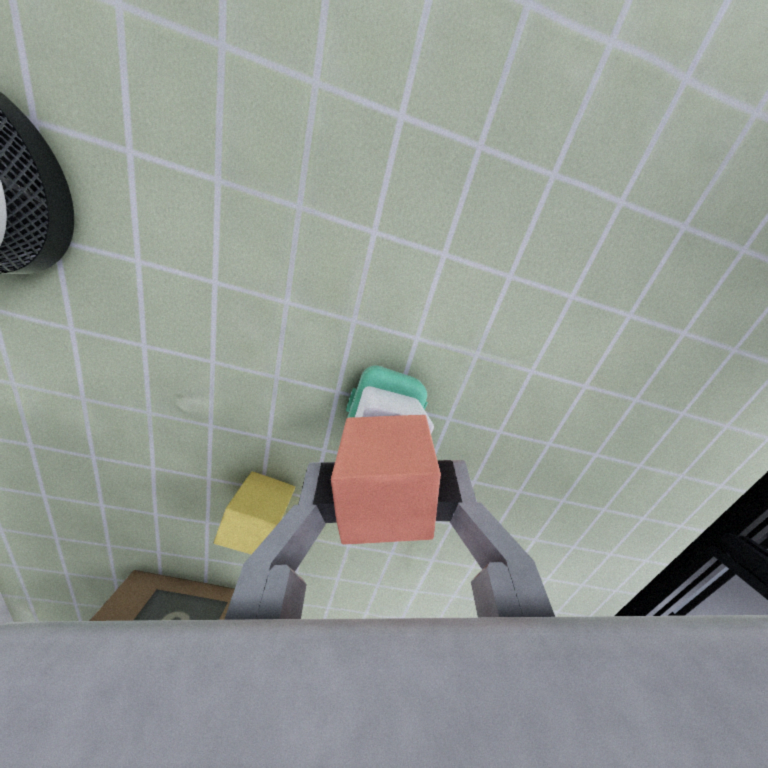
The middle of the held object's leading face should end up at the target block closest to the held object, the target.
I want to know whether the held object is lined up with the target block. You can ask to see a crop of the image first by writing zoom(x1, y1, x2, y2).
zoom(290, 350, 490, 550)
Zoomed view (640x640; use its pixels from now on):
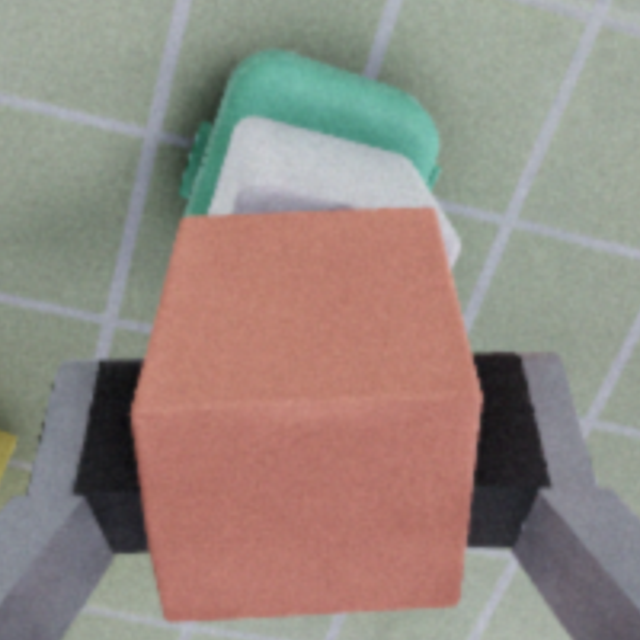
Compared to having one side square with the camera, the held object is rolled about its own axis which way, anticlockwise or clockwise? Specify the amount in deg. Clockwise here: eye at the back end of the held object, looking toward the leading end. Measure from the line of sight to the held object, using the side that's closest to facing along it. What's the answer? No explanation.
clockwise, 1 degree
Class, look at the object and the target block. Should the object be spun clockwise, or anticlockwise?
clockwise
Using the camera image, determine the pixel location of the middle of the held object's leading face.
[311, 309]
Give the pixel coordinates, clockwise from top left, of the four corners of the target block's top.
[243, 177], [469, 236], [393, 409], [185, 361]
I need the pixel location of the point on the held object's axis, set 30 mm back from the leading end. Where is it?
[317, 494]
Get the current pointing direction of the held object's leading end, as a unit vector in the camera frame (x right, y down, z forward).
[-0.01, -0.46, 0.89]
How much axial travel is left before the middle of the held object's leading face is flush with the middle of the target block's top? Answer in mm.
1.9 mm
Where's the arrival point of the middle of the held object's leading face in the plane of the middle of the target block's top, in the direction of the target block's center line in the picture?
[310, 301]
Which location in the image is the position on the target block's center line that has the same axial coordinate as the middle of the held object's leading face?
[324, 309]
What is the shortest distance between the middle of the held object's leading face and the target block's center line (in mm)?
1.9 mm
